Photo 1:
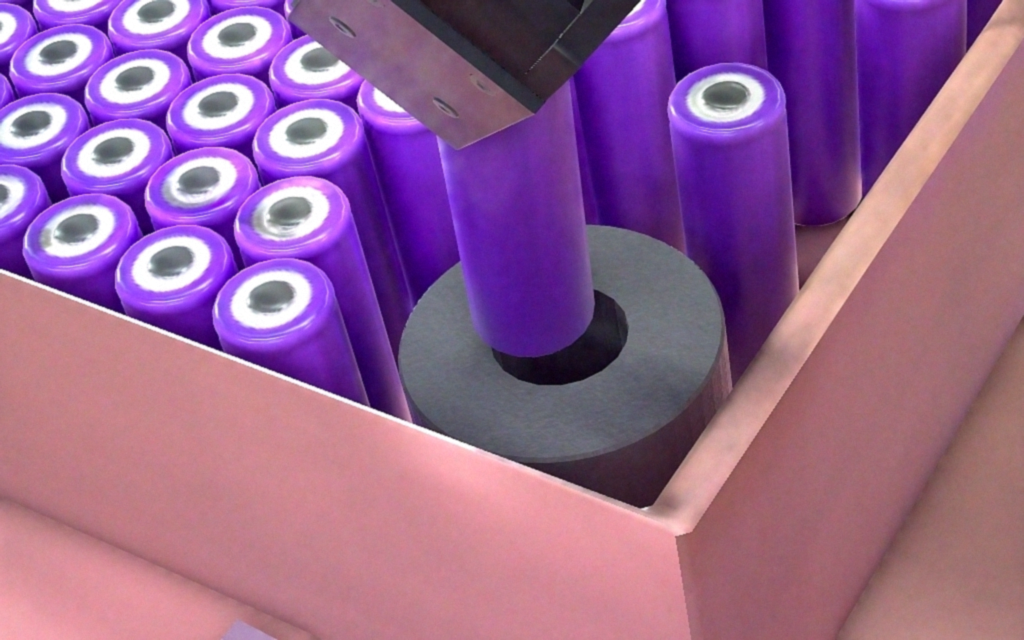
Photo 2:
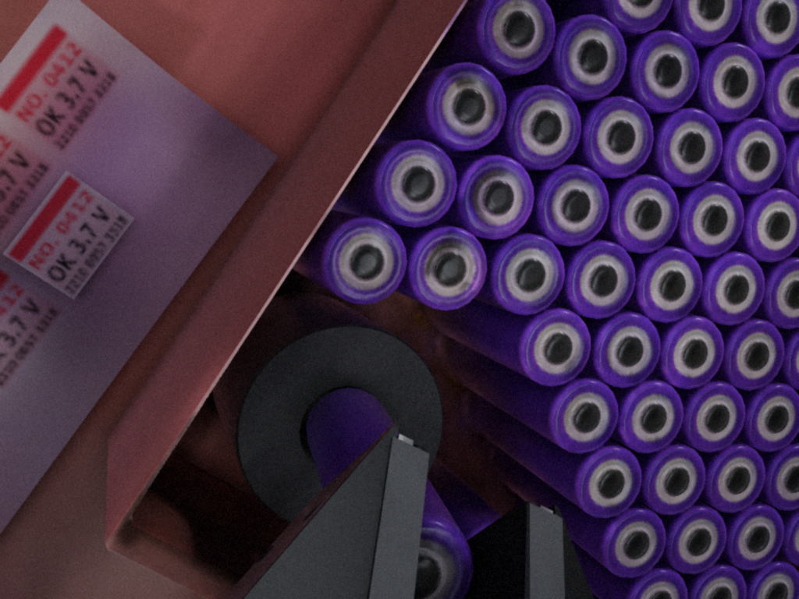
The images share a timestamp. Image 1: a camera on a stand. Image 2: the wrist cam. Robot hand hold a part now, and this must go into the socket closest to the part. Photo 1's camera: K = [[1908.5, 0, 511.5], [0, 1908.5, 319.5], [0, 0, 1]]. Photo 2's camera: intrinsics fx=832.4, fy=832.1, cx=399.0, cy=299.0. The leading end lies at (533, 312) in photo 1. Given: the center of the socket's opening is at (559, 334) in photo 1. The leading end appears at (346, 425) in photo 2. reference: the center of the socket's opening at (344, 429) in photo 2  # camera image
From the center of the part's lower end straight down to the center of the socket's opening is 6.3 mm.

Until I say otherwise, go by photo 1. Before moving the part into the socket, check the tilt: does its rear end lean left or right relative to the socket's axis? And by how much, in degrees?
Right, 2°
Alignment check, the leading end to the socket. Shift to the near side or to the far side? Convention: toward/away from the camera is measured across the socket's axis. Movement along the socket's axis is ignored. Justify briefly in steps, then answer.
Photo 1: leading end at (533, 312), socket at (559, 334)
Photo 2: leading end at (346, 425), socket at (344, 429)
Let g be the gap along the axis, d the offset away from photo 1's camera, and s the offset to the right in photo 1
s ≈ -3.1 mm
In photo 1 it looks 3.8 mm out along the axis: 0.71 g + 0.7 d + 0.01 s = 3.8
In photo 2 it looks 1.0 mm across the axis (right is positive): 0.84 d - 0.55 s = 1.0
Solving: g = 6.2 mm, d = -0.8 mm
=> Far side
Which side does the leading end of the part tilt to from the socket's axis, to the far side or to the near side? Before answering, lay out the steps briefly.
If it were straight, the part would be seen about 46° from end-on
It's seen about 40° from end-on
Its rear end leans 46 - 40 = 6° to the near side, so its leading end points to the far side
=> Far side
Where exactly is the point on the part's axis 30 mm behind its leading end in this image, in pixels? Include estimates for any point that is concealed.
(511, 169)
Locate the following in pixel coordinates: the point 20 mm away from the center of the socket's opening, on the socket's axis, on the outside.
(539, 235)
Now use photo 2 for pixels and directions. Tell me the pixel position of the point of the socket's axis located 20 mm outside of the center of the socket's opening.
(369, 458)
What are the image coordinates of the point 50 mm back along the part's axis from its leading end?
(395, 531)
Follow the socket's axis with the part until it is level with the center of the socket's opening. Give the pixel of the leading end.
(339, 417)
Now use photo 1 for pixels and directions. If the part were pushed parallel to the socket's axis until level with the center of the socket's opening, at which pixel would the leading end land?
(539, 342)
